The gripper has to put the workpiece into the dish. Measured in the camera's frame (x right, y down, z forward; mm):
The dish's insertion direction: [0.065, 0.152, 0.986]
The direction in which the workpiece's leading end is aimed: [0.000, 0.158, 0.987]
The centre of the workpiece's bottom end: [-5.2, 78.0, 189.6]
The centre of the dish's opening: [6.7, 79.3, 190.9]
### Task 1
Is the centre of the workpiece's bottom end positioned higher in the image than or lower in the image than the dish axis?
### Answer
Higher
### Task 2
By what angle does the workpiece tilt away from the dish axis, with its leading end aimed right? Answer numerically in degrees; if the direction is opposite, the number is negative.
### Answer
-3.7
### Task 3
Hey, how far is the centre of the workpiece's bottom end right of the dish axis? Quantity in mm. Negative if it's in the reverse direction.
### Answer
-12
